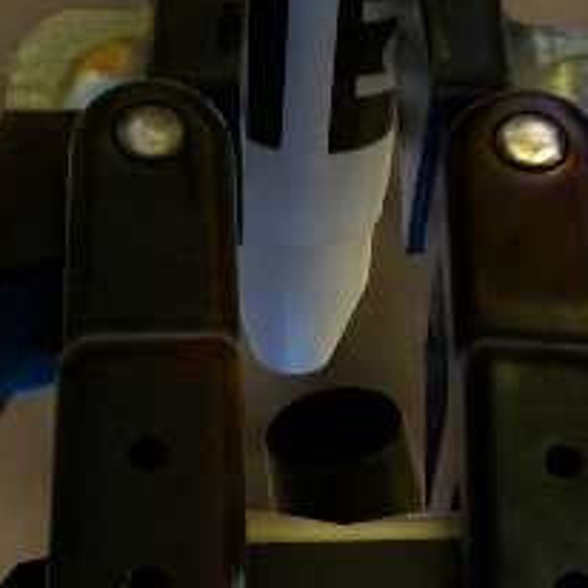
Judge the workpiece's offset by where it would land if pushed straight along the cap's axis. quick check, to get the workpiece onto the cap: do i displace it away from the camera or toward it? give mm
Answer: away from the camera, 5.5 mm
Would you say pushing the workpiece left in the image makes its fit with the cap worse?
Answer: Yes
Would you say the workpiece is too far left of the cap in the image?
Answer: Yes
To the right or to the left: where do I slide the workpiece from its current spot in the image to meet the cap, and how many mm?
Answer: To the right, 2.8 mm
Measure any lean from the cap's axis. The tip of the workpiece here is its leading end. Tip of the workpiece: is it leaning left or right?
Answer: Left.
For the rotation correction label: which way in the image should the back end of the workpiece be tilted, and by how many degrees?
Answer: Left, 13°
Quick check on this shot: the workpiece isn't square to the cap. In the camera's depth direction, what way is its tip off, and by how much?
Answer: Away from the camera, 3°
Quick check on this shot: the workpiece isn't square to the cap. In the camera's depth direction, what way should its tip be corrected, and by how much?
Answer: Toward the camera, 3°
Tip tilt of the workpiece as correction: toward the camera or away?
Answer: As correction, the tip should be tilted 3° toward the camera.
